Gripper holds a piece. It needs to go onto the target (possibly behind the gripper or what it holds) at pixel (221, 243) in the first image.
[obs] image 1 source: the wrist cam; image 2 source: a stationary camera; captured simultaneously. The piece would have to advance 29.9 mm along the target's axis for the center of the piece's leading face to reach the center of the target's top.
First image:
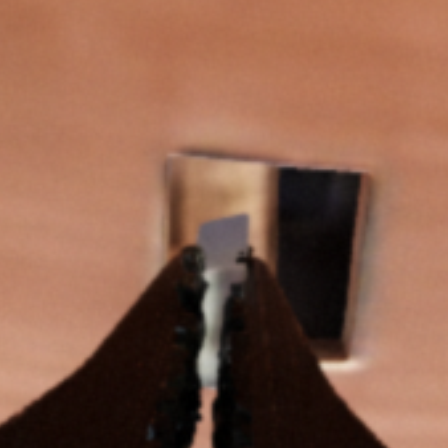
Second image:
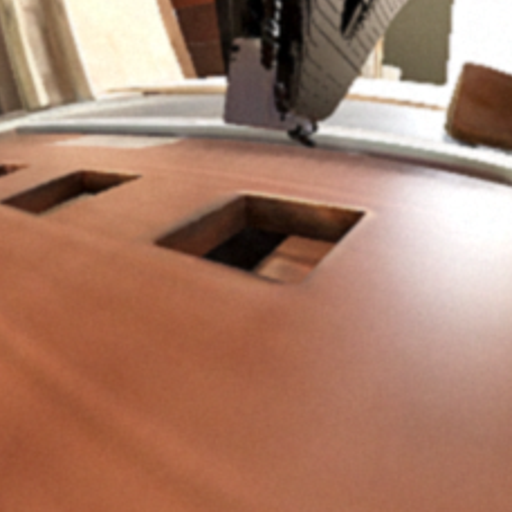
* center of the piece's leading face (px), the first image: (219, 271)
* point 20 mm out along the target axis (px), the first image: (216, 292)
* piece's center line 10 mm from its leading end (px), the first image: (214, 318)
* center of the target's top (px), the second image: (294, 276)
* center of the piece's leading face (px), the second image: (273, 129)
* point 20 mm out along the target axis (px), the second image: (296, 178)
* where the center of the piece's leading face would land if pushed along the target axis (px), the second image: (274, 293)
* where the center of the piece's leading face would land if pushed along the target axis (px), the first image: (226, 200)
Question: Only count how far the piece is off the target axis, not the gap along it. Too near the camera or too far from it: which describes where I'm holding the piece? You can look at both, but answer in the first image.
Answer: Too near the camera.
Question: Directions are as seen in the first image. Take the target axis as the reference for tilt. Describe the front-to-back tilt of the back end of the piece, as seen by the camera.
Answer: Leaning away from the camera
